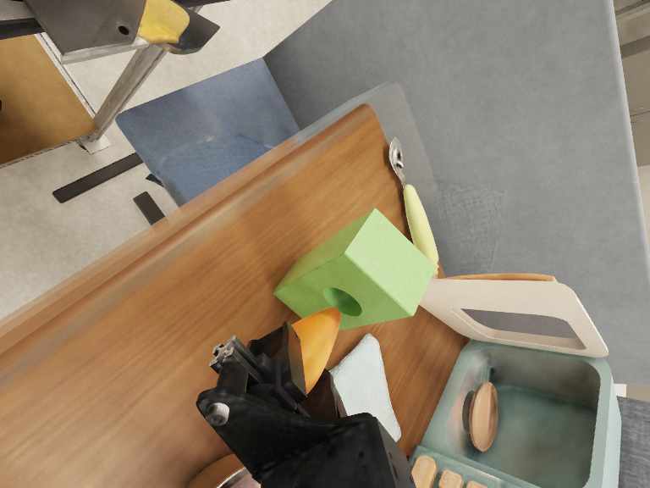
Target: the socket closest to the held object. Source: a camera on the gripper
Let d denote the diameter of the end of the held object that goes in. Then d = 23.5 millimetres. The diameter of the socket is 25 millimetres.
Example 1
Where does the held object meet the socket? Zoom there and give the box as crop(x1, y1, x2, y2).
crop(280, 290, 400, 410)
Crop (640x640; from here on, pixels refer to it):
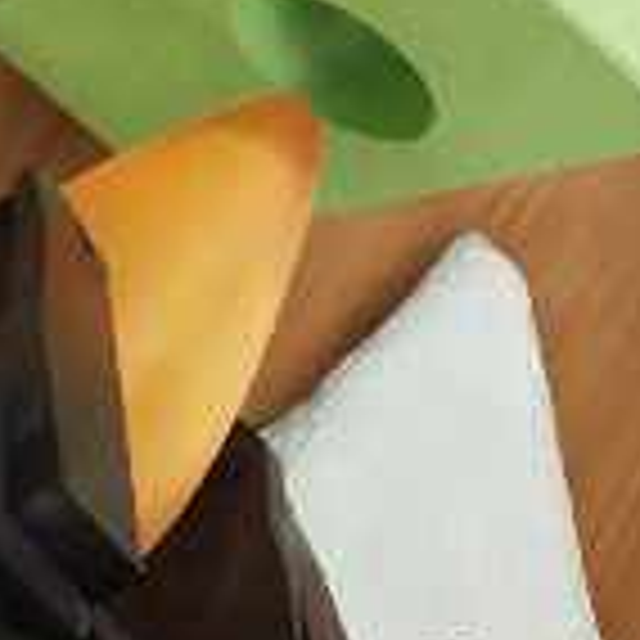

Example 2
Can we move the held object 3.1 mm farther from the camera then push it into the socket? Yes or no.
No. That move goes the wrong way. Tilt the held object's rear end 8.2 deg right, pivoting on its leading end. Move the held object 3.1 mm closer to the camera. Then guide it straight in.
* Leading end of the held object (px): (305, 105)
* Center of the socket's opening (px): (330, 65)
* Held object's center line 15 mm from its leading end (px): (218, 206)
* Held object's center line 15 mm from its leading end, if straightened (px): (235, 219)
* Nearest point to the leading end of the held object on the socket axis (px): (312, 95)
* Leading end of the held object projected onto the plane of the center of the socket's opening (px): (323, 76)
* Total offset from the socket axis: 3.1 mm
